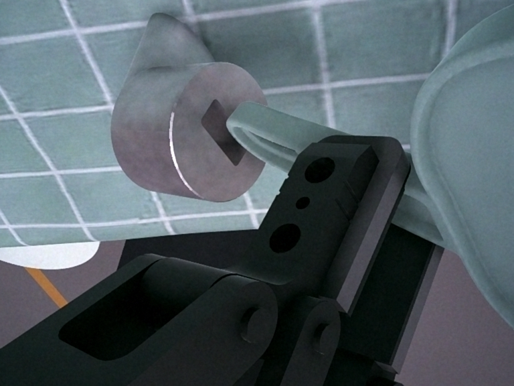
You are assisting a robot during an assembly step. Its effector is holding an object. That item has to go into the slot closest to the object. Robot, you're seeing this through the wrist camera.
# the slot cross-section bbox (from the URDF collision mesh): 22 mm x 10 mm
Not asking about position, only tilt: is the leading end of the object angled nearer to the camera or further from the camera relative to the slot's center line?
Further
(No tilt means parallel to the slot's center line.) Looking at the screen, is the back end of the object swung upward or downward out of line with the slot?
downward
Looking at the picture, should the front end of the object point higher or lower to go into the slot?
lower
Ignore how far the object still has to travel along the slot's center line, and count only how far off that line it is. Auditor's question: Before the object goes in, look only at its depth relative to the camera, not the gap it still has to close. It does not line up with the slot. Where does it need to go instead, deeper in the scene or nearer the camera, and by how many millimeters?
Nearer the camera, 1.9 mm
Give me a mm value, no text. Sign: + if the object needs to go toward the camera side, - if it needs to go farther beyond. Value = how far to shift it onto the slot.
1.9
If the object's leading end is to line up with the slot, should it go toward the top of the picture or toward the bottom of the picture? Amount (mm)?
3.0 mm down
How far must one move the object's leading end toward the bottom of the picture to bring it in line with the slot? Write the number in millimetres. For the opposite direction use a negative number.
+3.0
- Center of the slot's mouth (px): (226, 133)
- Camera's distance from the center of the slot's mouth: 17.8 cm
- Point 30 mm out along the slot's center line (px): (300, 137)
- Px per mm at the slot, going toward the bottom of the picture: 3.2
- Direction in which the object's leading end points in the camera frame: [-0.59, -0.31, 0.74]
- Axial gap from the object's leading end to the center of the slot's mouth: 3.3 mm
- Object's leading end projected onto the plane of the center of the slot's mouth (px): (230, 124)
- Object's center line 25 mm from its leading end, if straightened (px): (300, 126)
